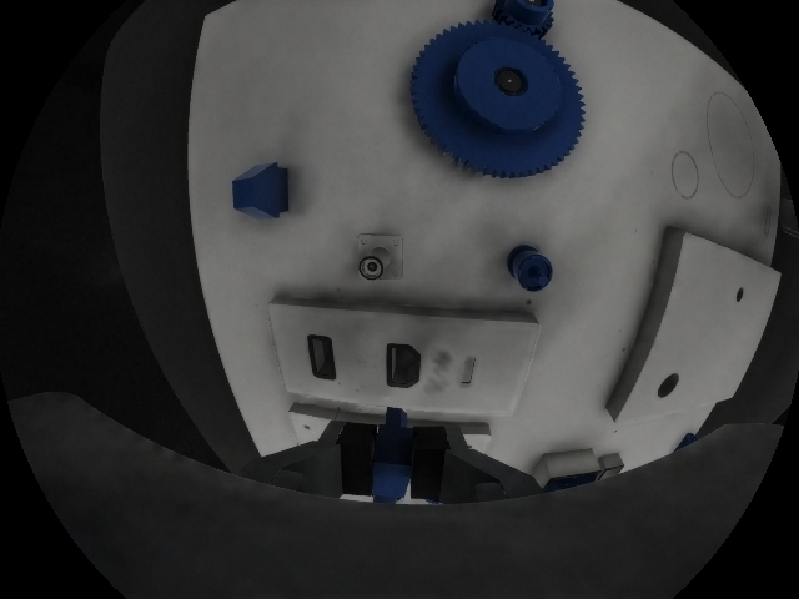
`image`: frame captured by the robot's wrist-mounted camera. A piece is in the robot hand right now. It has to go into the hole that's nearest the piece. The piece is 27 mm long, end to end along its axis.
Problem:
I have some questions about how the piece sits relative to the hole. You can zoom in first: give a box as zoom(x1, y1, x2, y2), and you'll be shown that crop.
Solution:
zoom(280, 320, 470, 510)
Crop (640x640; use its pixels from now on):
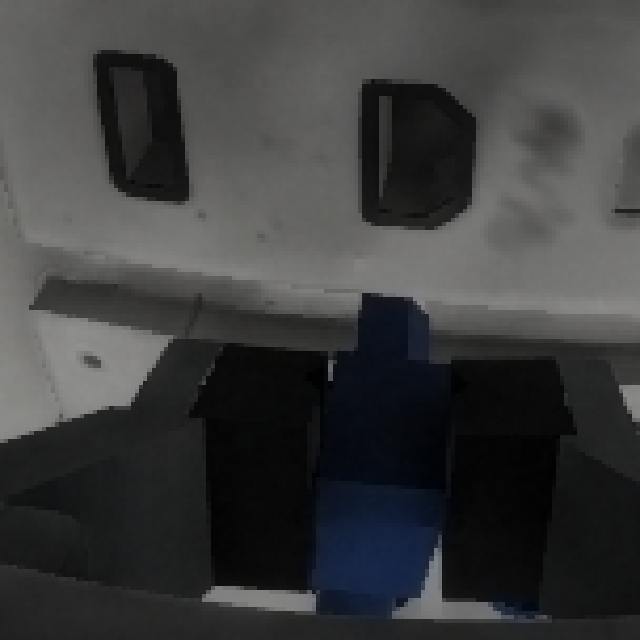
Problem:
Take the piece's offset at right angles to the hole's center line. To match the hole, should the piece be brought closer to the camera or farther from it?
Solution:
Closer
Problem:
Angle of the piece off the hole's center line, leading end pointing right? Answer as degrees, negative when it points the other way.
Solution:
-5
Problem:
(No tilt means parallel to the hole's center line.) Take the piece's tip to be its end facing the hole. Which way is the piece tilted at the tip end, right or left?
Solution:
Left
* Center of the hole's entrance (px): [416, 159]
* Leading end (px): [388, 350]
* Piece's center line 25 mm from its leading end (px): [375, 528]
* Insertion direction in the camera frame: [0.13, -0.38, 0.92]
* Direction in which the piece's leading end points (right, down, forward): [0.04, -0.36, 0.93]
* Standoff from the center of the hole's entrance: 22.3 mm
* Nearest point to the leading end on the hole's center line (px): [392, 279]
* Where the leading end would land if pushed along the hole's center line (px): [411, 229]
